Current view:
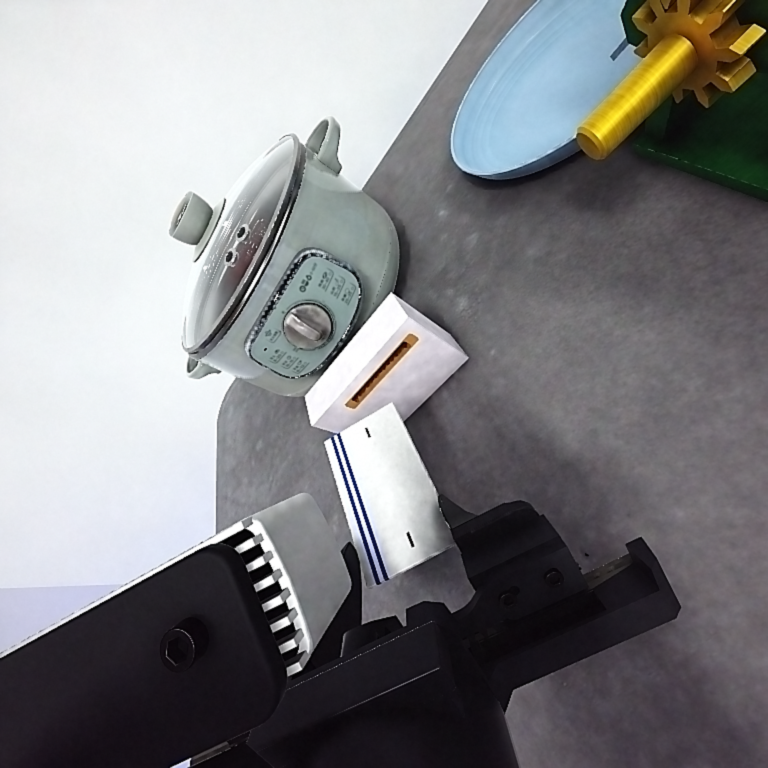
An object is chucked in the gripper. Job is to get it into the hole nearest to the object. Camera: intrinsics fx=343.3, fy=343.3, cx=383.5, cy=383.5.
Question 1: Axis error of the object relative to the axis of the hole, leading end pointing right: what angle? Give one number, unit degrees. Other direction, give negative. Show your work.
Leading end at (358, 422)
50 mm back along its center line: (383, 487)
If it were straight, that would be at (380, 484)
The difference has a component of 1.1 px right
At about 1.68 px/mm, that's 1.1 / 1.68 = 0.7 mm
Its rear end leans asin(0.7 / 50) = 1° that way, so its leading end points left
So: -1

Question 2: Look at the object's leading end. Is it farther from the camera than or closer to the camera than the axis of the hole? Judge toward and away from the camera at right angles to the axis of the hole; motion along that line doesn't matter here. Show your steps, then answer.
Leading end at (358, 422), hole at (380, 373)
Gap along the axis ≈ 22.8 mm
Pushed straight in, it lands at (350, 400)
Its miss has a component of 13.1 px farther from the camera
Scale that way ≈ 0.96 px/mm
Offset = 13.1 / 0.96 = 13.6 mm
So: farther

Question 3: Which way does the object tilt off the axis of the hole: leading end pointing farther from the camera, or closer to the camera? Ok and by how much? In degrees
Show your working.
If it were straight, the object would be seen about 51° from end-on
It's seen about 57° from end-on
Its rear end leans 57 - 51 = 6° farther from the camera, so its leading end points closer to the camera
So: closer, 6°

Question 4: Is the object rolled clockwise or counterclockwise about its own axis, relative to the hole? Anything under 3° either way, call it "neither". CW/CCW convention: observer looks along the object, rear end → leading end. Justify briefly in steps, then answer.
Across its leading end, its midline runs from (326, 441) to (392, 403)
Matched to the hole, that would run from (335, 445) to (384, 397)
So it's rolled about 21° clockwise
So: clockwise

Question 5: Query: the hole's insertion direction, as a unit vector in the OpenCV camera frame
[-0.31, -0.65, 0.69]

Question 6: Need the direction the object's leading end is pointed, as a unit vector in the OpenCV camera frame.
[-0.35, -0.72, 0.61]

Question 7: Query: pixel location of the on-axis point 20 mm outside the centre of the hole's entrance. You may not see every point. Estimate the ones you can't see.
(389, 392)
